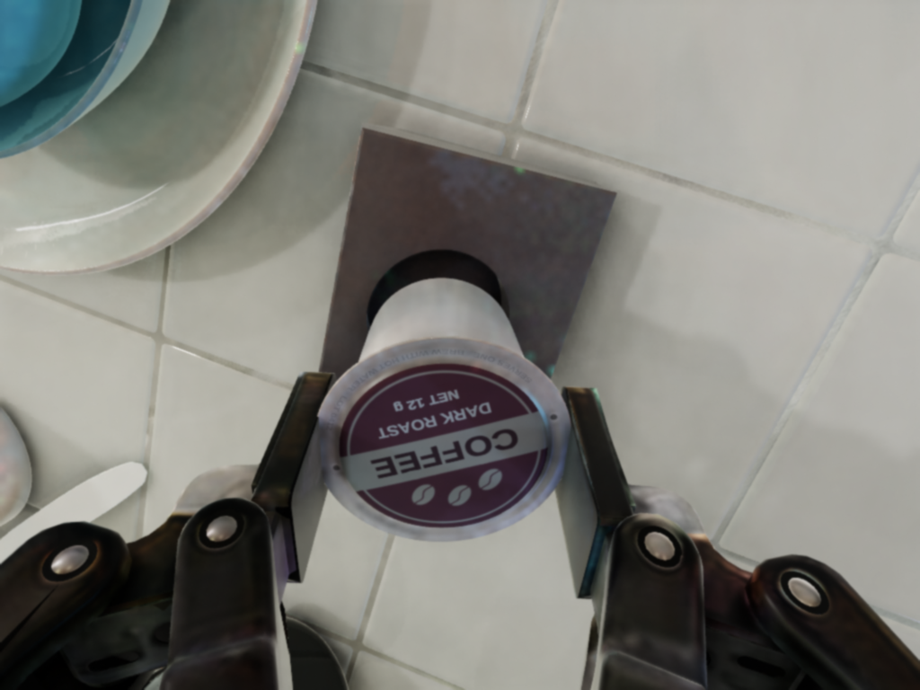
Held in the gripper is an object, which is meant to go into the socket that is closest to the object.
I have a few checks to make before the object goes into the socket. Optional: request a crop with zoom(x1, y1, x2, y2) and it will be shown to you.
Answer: zoom(320, 160, 660, 500)
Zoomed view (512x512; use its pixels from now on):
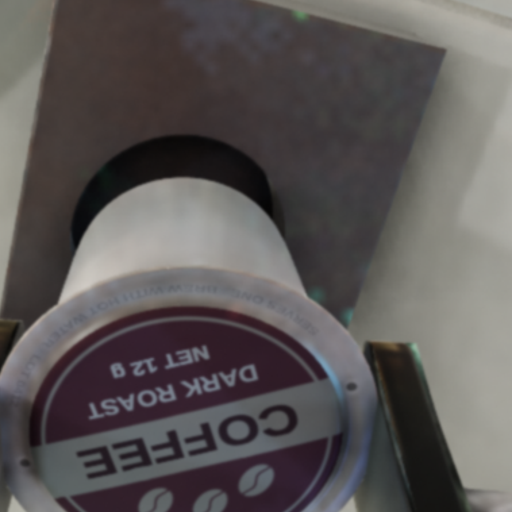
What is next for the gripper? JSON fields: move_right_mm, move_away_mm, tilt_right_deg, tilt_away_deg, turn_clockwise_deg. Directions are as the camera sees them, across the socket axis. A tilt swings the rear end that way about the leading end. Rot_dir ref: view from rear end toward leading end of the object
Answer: {"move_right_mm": 1.2, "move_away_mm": -2.4, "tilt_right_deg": 7, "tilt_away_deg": -2, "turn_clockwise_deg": 0}
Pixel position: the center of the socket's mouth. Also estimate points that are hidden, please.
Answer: (179, 240)
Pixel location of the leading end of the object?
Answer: (182, 272)
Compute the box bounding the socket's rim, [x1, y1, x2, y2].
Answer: [70, 134, 285, 334]
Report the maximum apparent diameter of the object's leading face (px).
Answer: 210
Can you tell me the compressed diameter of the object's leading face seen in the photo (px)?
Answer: 184
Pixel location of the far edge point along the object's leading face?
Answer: (207, 356)
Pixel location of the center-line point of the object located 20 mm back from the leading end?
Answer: (184, 333)
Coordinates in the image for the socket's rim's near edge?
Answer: (149, 139)
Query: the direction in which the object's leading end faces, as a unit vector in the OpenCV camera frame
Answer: [-0.04, -0.48, 0.87]
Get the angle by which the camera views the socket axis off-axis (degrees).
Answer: 24
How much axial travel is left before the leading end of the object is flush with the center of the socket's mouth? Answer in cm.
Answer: 0.86 cm
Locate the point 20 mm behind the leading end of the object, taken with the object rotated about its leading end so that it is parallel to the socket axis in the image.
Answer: (197, 326)
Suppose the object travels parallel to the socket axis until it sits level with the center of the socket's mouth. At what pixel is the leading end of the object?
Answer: (176, 252)
